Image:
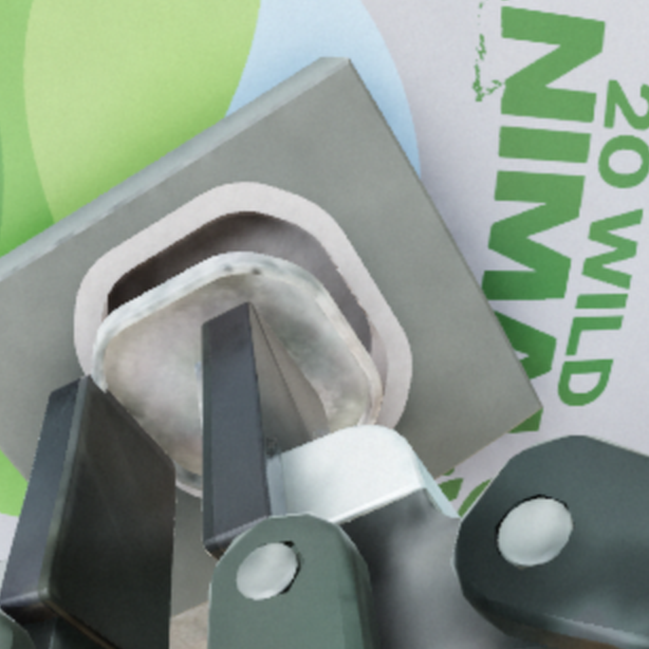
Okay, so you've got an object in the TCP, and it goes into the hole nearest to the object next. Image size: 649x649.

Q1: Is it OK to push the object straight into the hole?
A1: No. Swing the object's back end 14.7° closer to the camera, pivoting on its leading end. Shift the object 1.7 mm right. Then push it straight in.
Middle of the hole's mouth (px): (247, 359)
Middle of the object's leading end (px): (239, 380)
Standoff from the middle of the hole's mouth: 7.3 mm
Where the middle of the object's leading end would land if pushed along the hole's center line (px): (235, 359)
